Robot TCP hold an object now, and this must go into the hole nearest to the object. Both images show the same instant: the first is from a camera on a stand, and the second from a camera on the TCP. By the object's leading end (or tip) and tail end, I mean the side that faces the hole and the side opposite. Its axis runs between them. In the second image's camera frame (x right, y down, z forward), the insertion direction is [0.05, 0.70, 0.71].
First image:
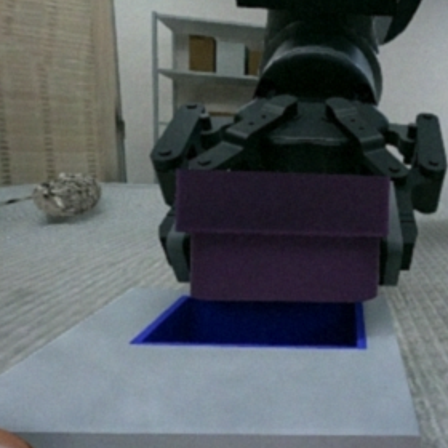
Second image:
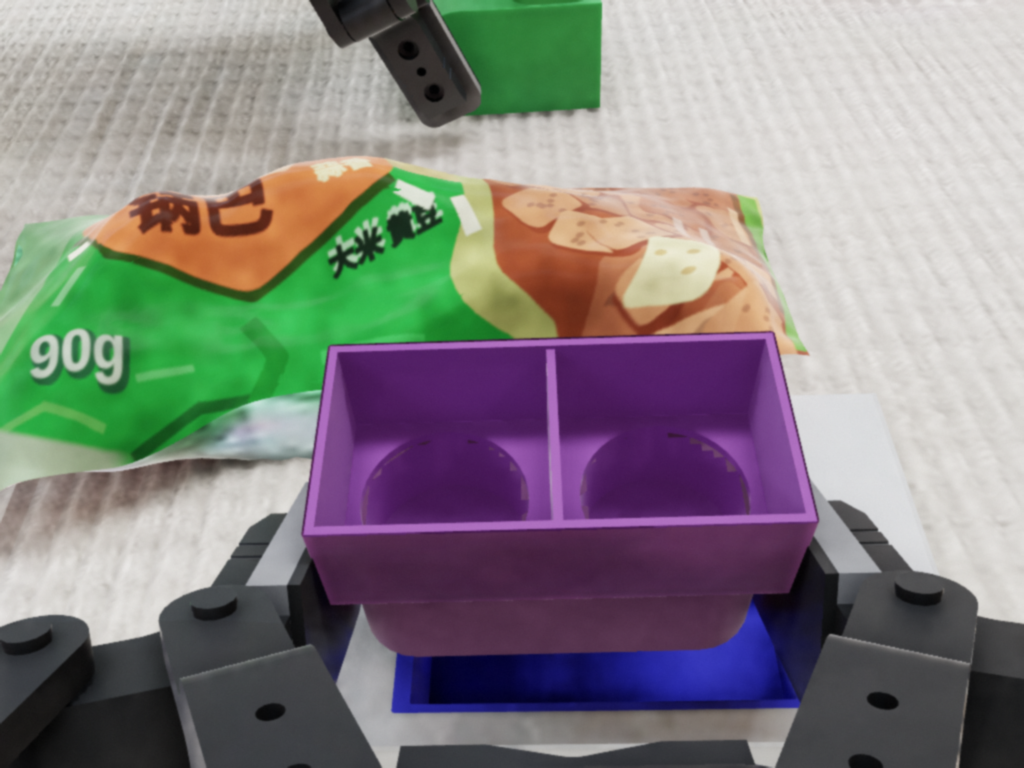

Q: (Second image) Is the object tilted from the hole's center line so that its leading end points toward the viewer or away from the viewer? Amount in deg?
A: Away, 5.5°

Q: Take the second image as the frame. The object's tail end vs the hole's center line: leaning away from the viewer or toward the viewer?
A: Toward

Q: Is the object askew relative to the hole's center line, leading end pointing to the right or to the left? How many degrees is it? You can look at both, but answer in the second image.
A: Left, 0.9°

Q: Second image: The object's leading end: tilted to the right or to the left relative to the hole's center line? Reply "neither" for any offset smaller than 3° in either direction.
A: neither

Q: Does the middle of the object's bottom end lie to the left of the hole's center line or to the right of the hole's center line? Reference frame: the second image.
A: Left

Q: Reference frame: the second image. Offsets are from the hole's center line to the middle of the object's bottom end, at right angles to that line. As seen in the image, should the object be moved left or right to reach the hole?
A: Right

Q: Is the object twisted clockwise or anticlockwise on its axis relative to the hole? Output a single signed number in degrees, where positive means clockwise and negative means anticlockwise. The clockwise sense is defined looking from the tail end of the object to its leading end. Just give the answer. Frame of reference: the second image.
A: -0.9
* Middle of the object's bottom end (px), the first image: (288, 288)
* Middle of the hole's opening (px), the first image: (263, 319)
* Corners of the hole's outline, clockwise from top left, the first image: (140, 342), (188, 296), (355, 301), (357, 346)
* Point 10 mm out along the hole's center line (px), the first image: (263, 291)
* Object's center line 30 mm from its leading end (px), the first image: (291, 200)
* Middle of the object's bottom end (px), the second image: (554, 571)
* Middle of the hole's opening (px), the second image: (606, 611)
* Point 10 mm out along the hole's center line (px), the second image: (607, 577)
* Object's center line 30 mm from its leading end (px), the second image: (554, 466)
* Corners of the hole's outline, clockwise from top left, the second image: (424, 535), (780, 528), (818, 699), (409, 704)
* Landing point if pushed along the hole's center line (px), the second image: (555, 609)
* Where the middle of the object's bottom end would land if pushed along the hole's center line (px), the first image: (287, 320)
